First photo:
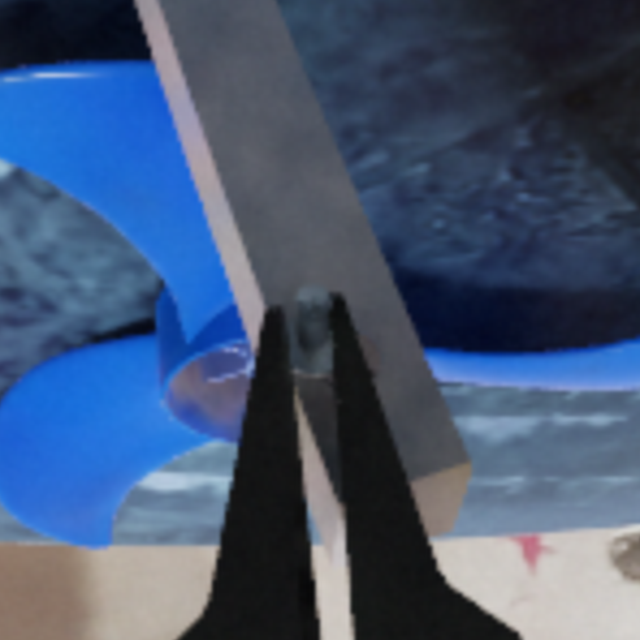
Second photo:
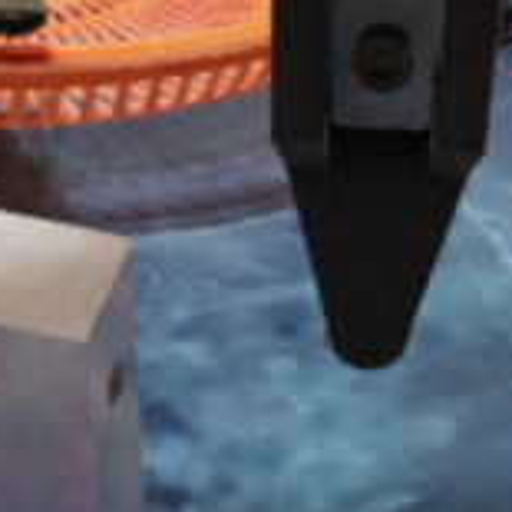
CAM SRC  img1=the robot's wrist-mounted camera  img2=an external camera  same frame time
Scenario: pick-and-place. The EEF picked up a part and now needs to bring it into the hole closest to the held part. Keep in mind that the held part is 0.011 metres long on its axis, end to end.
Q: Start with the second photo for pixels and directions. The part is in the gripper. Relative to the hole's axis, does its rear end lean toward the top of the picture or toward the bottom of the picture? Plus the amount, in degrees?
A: 1.7° down

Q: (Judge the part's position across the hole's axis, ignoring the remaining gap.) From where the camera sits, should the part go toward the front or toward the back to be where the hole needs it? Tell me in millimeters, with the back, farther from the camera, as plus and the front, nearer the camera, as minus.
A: +2 mm

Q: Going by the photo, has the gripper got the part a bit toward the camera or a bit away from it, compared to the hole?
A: A bit toward the camera, 2 mm.

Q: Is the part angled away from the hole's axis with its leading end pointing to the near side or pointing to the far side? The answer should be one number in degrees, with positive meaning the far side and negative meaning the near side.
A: -0.8

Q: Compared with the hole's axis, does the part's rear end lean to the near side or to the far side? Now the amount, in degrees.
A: 0.8° to the far side
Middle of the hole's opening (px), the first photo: [349, 360]
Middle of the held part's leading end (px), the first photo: [312, 354]
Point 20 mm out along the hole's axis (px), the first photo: [356, 274]
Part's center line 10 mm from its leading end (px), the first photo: [313, 302]
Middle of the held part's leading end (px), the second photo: [319, 325]
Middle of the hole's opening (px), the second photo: [117, 377]
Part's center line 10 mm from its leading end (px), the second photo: [404, 345]
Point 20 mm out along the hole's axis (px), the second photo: [285, 412]
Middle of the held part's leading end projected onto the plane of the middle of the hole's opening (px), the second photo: [135, 286]
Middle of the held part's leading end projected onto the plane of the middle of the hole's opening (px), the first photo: [309, 440]
